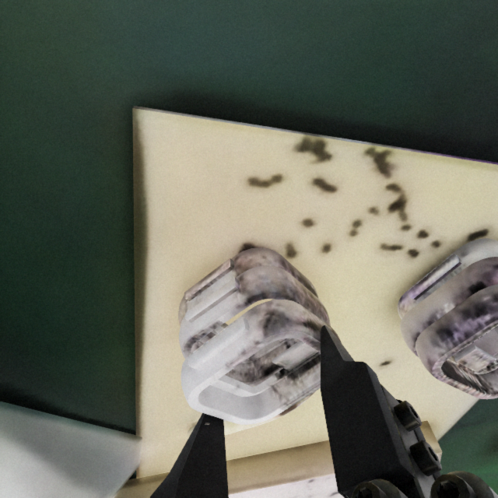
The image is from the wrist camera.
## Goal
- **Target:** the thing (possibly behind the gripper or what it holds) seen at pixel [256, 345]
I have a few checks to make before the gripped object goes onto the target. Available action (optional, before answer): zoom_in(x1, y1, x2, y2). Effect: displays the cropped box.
zoom_in(70, 180, 370, 480)
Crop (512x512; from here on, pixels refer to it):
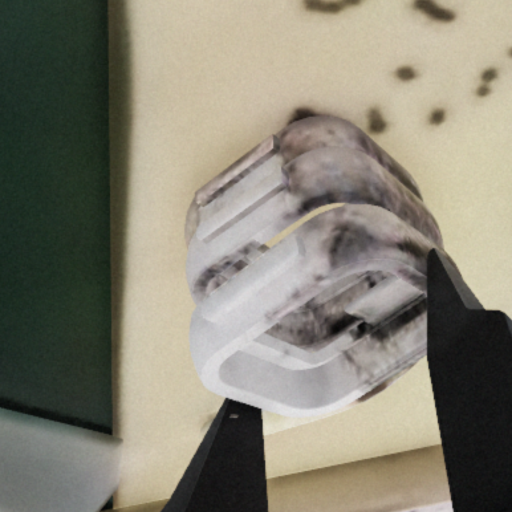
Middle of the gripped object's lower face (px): [324, 297]
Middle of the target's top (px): [317, 281]
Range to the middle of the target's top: 14.2 cm
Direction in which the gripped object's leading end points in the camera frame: [-0.22, -0.63, 0.74]
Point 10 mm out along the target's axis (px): [323, 322]
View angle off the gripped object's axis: 57°
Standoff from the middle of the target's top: 3.9 mm
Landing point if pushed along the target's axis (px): [322, 281]
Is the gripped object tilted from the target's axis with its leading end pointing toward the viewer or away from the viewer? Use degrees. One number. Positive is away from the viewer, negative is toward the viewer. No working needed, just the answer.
-3
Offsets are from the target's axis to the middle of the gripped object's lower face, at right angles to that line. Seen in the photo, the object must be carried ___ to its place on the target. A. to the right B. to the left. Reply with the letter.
B
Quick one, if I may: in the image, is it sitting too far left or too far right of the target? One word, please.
right
